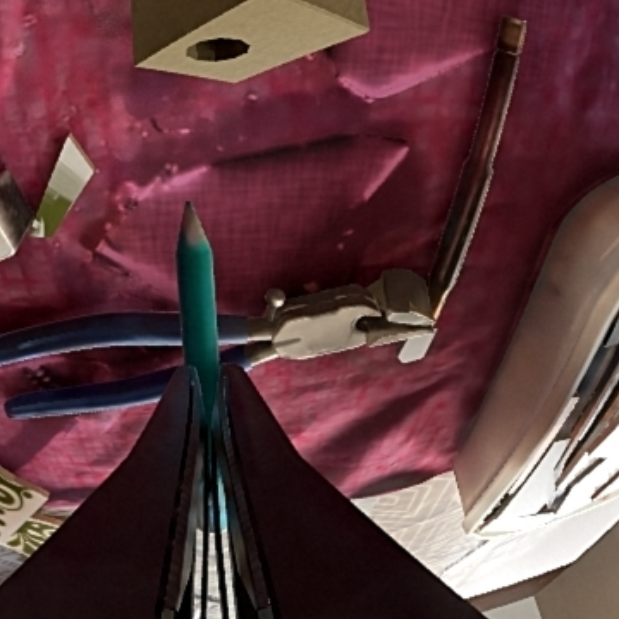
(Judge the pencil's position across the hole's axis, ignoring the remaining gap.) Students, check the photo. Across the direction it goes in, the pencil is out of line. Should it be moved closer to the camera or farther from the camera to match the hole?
Closer

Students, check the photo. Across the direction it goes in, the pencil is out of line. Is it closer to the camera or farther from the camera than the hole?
Farther

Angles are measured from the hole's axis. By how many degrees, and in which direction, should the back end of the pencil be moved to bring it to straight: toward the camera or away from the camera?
3°, toward the camera

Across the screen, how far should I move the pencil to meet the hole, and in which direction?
7.6 mm to the right

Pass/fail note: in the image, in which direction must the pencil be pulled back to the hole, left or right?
Right
